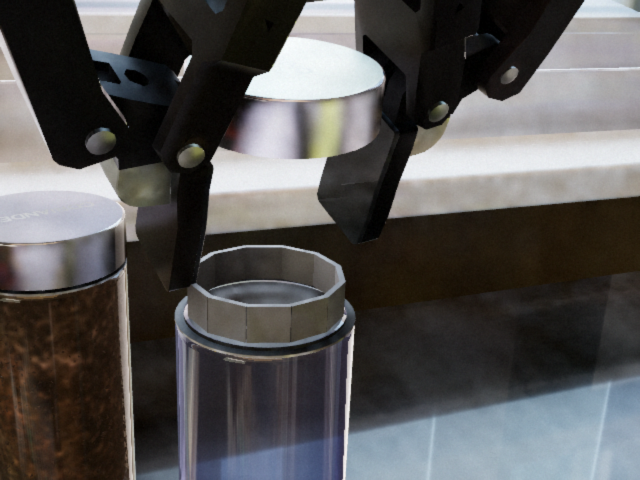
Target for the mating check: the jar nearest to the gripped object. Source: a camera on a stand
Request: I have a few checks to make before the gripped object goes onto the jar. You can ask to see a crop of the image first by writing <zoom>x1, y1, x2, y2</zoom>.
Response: <zoom>90, 0, 450, 360</zoom>
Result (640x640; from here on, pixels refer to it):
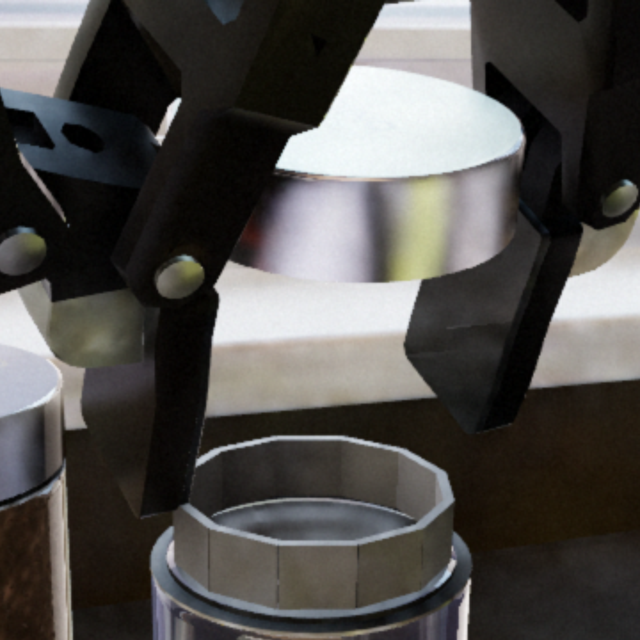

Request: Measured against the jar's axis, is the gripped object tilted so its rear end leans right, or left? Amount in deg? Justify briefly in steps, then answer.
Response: Lower end at (342,211)
10 mm back along its center line: (346,134)
If it were straight, that would be at (344,131)
The difference has a component of 2.1 px right
At about 8.19 px/mm, that's 2.1 / 8.19 = 0.3 mm
Its rear end leans asin(0.3 / 10) = 2° that way, so its lower end points left
Answer: 2 degrees right

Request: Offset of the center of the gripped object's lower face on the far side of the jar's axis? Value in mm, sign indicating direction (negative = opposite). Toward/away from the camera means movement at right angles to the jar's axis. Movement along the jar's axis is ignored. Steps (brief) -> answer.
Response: Lower end at (342,211), jar at (313,485)
Gap along the axis ≈ 36.8 mm
Pushed straight on, it lands at (335,482)
Its miss has a component of 3.6 px away from the camera
Scale that way ≈ 2.95 px/mm
Offset = 3.6 / 2.95 = 1.2 mm
Answer: +1.2

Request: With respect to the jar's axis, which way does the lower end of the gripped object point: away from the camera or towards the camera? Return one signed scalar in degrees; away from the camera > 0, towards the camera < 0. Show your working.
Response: If it were straight, the gripped object would be seen about 77° from end-on
It's seen about 68° from end-on
Its rear end leans 77 - 68 = 9° towards the camera, so its lower end points away from the camera
Answer: +9

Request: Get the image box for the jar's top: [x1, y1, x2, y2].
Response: [173, 435, 453, 545]

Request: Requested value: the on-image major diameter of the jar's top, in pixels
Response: 280

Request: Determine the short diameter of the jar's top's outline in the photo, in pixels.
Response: 110

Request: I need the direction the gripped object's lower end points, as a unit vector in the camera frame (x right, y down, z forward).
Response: [-0.07, 0.87, 0.49]

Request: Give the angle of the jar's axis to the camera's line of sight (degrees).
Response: 67
